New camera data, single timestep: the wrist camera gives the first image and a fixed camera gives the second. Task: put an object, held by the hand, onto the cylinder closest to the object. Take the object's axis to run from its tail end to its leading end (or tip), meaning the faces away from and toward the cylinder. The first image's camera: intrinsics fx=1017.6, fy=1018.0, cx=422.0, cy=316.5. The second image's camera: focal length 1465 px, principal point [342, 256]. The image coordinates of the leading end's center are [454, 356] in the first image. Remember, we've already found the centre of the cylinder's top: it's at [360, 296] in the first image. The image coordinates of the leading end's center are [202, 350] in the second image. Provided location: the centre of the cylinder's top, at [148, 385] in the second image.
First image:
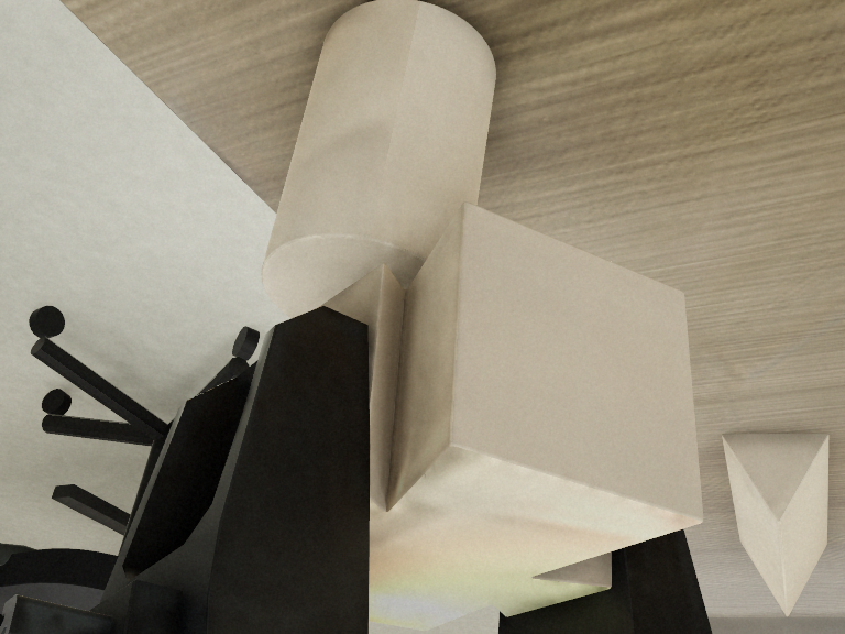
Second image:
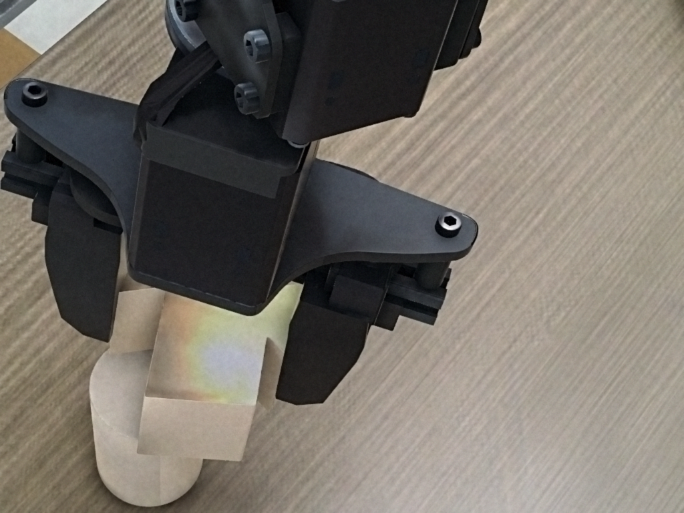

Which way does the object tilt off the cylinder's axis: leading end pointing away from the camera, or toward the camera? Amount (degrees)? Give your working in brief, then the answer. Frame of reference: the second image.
If it were straight, the object would be seen about 27° from end-on
It's seen about 30° from end-on
Its tail end leans 30 - 27 = 3° away from the camera, so its leading end points toward the camera
Answer: toward, 3°

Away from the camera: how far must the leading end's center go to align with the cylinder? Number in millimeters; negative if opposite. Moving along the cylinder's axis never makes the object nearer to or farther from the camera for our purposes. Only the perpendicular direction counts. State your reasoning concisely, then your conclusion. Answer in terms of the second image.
The second image: leading end at [202, 350], cylinder at [148, 385]
The first image: leading end at [454, 356], cylinder at [360, 296]
Let g be the gap along the axis, d the offset away from the second image's camera, and s the offset to the right in the second image
s ≈ 13.5 mm
In the second image it looks 8.2 mm out along the axis: 0.43 g + 0.9 d - 0.04 s = 8.2
In the first image it looks 5.5 mm out along the axis: 0.86 g - 0.51 d + 0.1 s = 5.5
Solving: g = 8.2 mm, d = 5.8 mm
Answer: -5.8

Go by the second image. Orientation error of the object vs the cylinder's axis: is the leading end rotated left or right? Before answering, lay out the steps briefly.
Leading end at [202, 350]
20 mm back along its center line: [210, 309]
If it were straight, that would be at [204, 312]
The difference has a component of 6.1 px right
At about 4.22 px/mm, that's 6.1 / 4.22 = 1.4 mm
Its tail end leans asin(1.4 / 20) = 4° that way, so its leading end points left
Answer: left
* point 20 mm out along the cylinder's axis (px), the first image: [334, 421]
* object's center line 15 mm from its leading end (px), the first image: [448, 456]
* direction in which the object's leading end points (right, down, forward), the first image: [0.06, -0.85, 0.53]
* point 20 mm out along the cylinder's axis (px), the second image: [147, 349]
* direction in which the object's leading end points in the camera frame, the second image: [-0.17, 0.54, 0.82]
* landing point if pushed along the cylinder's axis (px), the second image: [202, 365]
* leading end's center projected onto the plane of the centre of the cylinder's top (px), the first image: [461, 306]

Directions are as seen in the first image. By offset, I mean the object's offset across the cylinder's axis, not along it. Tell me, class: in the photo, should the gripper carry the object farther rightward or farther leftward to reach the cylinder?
It should carry it farther leftward.

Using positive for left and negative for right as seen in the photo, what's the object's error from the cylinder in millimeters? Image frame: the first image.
-14.5 mm

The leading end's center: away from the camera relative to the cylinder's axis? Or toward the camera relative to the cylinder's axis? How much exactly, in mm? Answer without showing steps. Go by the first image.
toward, 2.2 mm

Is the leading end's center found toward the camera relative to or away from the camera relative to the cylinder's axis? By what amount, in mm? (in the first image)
toward, 2.2 mm

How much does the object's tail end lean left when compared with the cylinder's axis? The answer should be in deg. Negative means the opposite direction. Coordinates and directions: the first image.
-5

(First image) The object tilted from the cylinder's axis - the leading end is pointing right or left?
left
